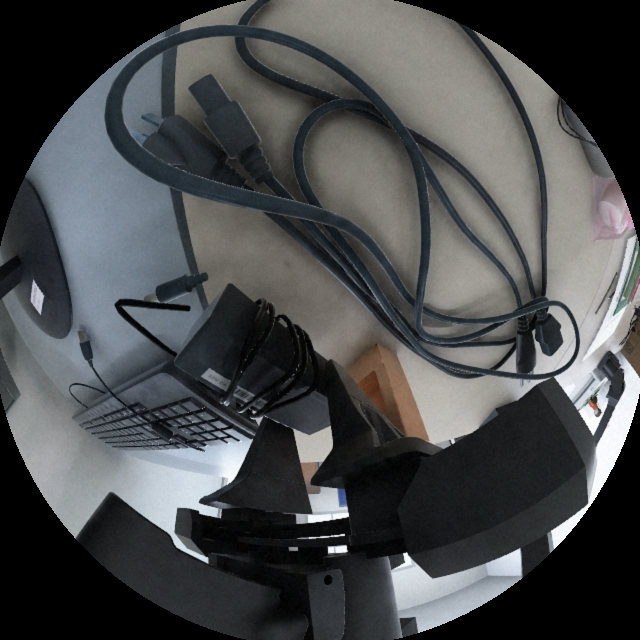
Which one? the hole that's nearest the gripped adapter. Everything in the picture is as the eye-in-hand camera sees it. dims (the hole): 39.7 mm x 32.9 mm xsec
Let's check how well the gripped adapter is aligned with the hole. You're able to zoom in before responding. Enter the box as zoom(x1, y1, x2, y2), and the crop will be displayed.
zoom(100, 130, 490, 520)
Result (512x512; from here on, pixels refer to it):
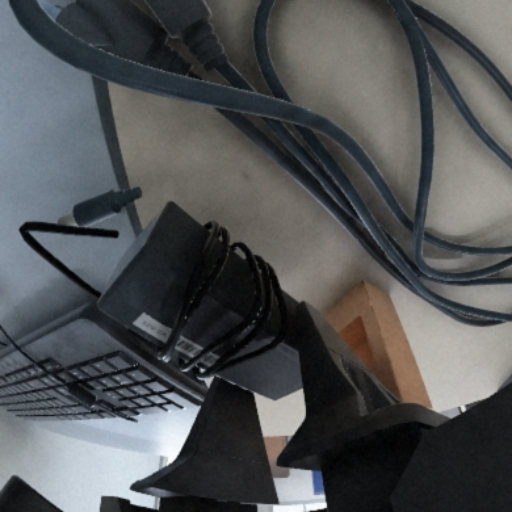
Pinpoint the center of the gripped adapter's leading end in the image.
[300, 362]
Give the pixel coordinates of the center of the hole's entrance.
[341, 358]
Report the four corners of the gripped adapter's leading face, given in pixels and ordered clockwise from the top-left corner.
[271, 353], [325, 321], [338, 372], [274, 402]
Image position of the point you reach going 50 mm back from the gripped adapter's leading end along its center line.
[220, 314]
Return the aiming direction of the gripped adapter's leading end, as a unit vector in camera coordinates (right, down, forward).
[0.65, 0.58, 0.49]
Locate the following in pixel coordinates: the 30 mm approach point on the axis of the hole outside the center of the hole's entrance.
[294, 342]
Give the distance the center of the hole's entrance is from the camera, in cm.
16.0 cm
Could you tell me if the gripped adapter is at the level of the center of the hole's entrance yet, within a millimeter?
No
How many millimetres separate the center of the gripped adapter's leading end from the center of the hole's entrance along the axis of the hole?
22.7 mm
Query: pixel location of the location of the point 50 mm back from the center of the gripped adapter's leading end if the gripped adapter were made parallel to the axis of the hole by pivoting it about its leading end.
[204, 326]
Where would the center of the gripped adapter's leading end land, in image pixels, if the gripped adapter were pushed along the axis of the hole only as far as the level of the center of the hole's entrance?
[335, 373]
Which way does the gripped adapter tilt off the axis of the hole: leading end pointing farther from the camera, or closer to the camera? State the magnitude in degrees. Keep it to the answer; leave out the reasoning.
Farther, 11°
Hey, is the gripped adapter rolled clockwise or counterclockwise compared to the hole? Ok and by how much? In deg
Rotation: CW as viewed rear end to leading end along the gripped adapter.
Counterclockwise, 2°
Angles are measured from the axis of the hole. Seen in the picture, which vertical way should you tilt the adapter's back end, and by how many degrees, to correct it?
Down, 8°
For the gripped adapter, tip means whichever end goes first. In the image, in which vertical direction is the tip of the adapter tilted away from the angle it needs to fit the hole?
Down
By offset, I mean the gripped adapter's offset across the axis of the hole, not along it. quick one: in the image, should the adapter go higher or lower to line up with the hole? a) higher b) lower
a
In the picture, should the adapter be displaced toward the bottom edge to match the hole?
No
